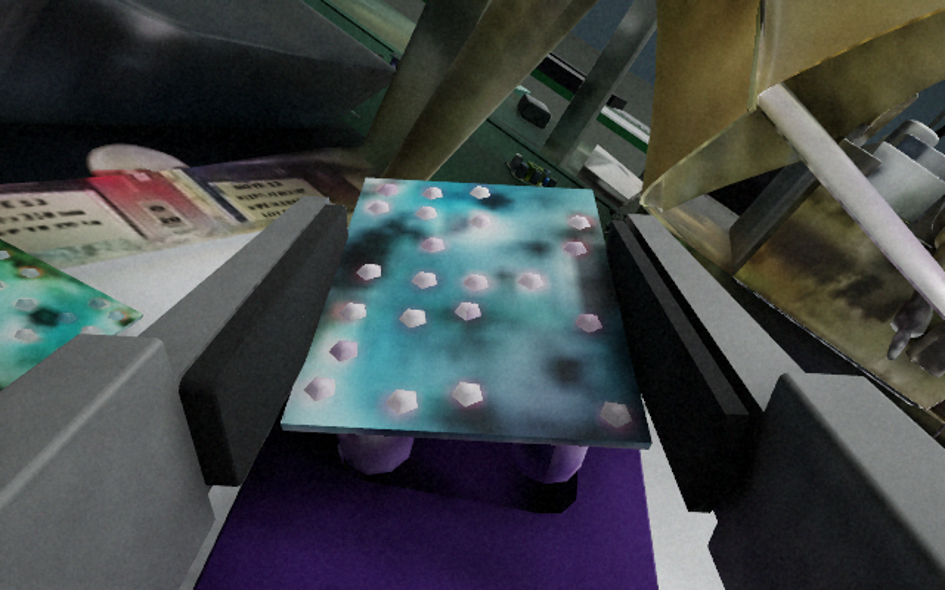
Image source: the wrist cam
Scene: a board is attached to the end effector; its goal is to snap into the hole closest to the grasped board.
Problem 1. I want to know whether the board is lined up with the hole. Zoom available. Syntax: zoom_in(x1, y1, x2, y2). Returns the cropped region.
zoom_in(190, 90, 690, 590)
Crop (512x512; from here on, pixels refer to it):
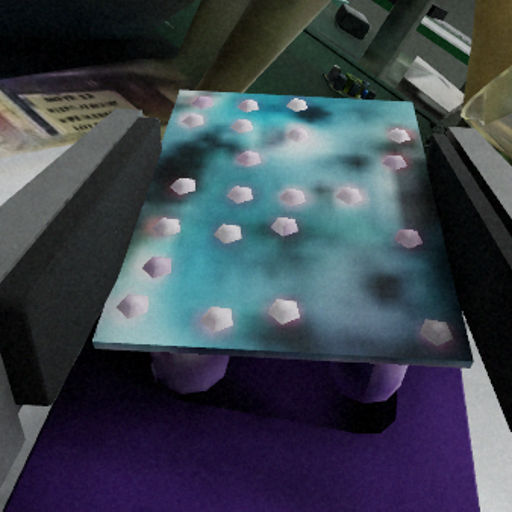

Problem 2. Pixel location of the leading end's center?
(285, 267)

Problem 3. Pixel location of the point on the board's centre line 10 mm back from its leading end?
(287, 225)

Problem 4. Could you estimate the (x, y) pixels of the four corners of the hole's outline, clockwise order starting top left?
(218, 168), (390, 206), (398, 444), (141, 392)

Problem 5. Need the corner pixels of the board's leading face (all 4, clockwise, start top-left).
(205, 169), (378, 180), (403, 411), (147, 394)

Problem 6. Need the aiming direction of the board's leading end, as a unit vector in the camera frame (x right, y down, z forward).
[-0.04, 0.72, 0.70]

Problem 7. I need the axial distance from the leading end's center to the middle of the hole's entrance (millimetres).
3.2

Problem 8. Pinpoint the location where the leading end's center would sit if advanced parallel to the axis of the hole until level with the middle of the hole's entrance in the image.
(282, 279)

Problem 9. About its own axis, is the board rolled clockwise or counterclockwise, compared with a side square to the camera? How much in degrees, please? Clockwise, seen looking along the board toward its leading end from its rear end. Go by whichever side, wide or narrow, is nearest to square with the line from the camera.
1° clockwise

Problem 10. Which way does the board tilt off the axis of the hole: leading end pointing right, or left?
right

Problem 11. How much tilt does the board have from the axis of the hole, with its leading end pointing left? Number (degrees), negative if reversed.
-8

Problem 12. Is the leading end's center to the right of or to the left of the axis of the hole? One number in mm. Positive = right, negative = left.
-1.7

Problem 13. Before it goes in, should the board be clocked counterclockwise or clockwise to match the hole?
clockwise

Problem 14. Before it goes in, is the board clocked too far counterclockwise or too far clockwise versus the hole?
counterclockwise
